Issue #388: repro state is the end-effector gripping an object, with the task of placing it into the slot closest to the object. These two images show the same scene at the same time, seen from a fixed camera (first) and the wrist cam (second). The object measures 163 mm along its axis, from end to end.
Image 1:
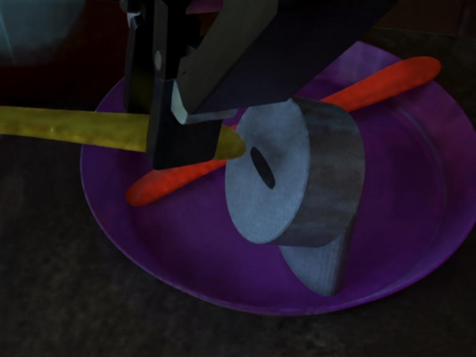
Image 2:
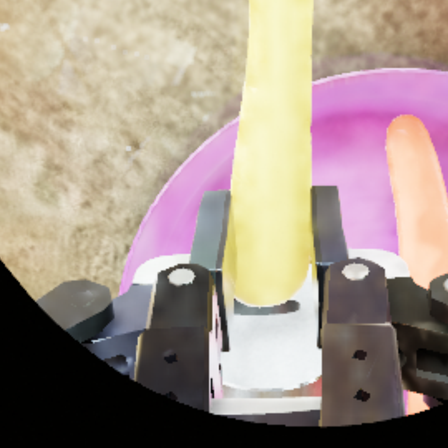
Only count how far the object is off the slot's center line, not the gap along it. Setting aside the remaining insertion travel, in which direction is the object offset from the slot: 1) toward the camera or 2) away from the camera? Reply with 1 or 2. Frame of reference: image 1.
1
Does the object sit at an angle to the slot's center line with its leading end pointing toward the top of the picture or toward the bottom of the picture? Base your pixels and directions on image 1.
up
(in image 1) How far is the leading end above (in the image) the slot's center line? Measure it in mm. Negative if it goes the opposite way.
8
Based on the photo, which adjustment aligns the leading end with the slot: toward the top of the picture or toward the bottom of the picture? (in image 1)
down
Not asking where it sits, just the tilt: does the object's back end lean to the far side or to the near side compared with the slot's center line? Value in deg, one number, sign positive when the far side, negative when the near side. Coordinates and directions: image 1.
-1
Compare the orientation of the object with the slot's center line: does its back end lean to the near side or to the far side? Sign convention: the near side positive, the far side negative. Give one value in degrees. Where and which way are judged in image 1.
1
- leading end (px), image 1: (243,141)
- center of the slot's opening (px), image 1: (262,167)
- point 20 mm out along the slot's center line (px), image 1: (215,160)
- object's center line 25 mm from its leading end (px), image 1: (180,137)
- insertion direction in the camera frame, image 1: [0.86, 0.11, 0.50]
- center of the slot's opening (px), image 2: (260,306)
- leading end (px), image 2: (265,304)
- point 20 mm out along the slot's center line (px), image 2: (265,260)
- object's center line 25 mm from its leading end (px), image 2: (266,237)
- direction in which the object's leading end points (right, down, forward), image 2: [0.02, 0.74, 0.67]
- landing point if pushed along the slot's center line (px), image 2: (262,334)
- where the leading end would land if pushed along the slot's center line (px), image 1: (274,146)
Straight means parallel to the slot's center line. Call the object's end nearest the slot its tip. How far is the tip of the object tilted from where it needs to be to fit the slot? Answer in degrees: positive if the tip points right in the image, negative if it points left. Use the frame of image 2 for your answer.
+4°
